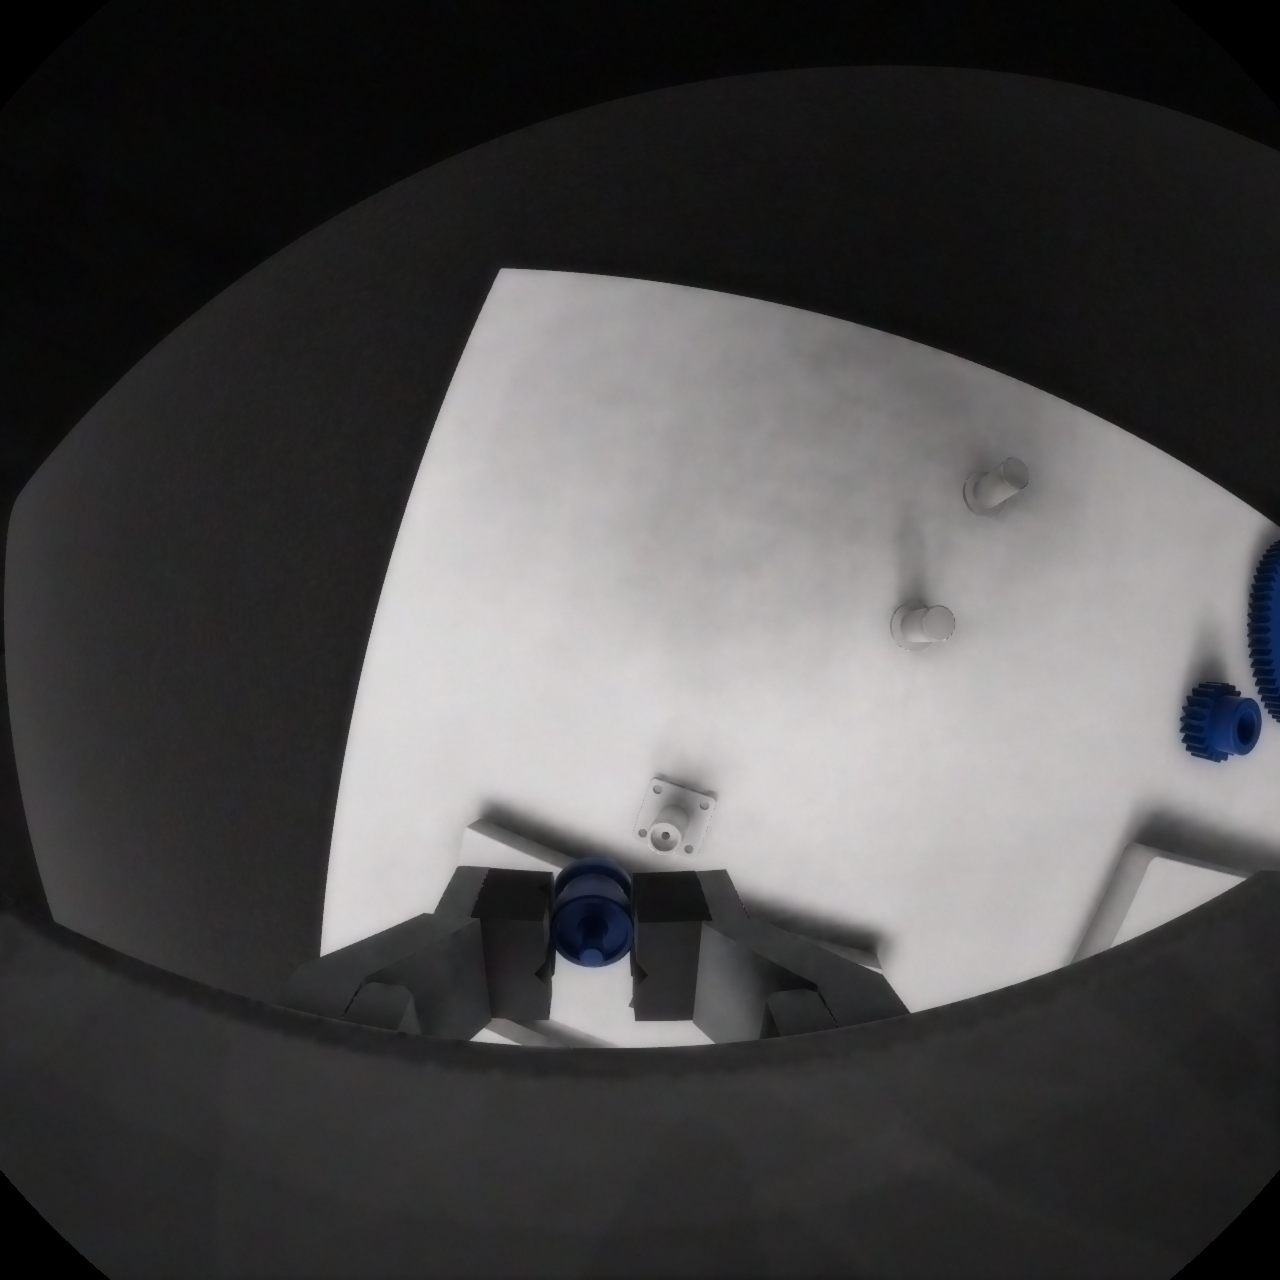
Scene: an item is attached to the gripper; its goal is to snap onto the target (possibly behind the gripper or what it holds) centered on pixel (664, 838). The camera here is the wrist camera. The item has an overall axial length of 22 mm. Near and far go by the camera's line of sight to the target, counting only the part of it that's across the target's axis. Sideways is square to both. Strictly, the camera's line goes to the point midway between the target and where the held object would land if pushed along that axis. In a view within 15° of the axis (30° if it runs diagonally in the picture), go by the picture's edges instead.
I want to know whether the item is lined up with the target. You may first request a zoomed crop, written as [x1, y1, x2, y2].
[460, 760, 700, 1000]
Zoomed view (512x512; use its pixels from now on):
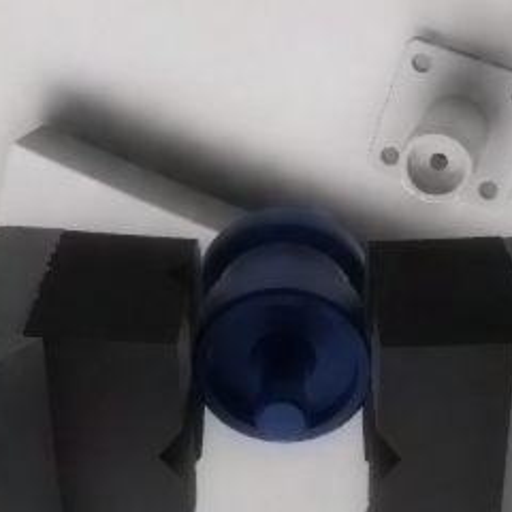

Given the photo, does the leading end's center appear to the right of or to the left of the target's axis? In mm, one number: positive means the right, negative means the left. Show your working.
Leading end at (285, 283), target at (435, 168)
Gap along the axis ≈ 32.9 mm
Pushed straight on, it lands at (368, 161)
Its miss has a component of 61.1 px to the left
Scale that way ≈ 9.37 px/mm
Offset = 61.1 / 9.37 = 6.5 mm
Final answer: -6.5

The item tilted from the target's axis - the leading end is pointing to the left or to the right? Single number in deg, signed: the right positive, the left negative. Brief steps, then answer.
Leading end at (285, 283)
20 mm back along its center line: (282, 403)
If it were straight, that would be at (204, 397)
The difference has a component of 68.8 px to the right
At about 14.91 px/mm, that's 68.8 / 14.91 = 4.6 mm
Its tail end leans asin(4.6 / 20) = 13° that way, so its leading end points to the left
Final answer: -13

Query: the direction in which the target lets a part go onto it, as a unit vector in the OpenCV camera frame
[0.20, 0.01, 0.98]

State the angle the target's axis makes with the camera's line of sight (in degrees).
21

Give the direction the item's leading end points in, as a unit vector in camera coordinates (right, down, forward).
[-0.07, 0.01, 1.00]
